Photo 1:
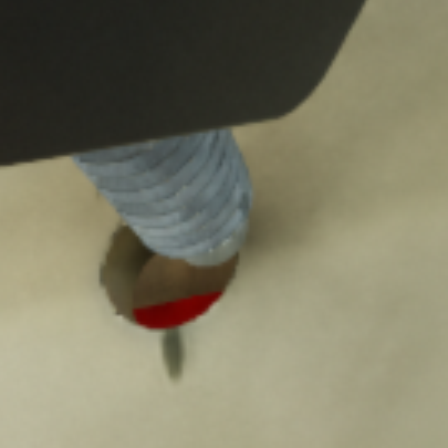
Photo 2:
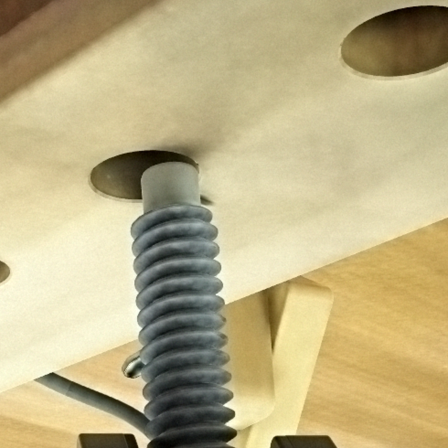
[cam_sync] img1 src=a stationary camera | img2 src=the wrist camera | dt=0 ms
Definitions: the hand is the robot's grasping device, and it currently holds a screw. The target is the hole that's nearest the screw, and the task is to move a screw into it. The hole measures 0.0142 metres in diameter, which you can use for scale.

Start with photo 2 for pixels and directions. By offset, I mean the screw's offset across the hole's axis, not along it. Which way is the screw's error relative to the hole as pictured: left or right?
Right
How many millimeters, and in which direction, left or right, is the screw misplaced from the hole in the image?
3 mm, right
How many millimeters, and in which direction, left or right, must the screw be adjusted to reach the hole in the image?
3 mm, left
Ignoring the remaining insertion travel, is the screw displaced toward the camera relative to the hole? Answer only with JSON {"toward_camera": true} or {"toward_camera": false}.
{"toward_camera": true}
